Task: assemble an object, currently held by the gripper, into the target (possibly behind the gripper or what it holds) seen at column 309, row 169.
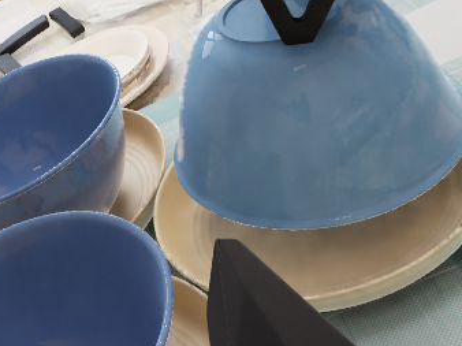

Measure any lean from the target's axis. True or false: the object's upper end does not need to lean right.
true
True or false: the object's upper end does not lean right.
false
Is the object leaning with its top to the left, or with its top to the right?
Top to the right
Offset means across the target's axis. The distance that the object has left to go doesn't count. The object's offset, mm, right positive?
10.3 mm
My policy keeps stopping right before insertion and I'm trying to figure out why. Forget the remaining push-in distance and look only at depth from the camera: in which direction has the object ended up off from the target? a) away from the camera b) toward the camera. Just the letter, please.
a
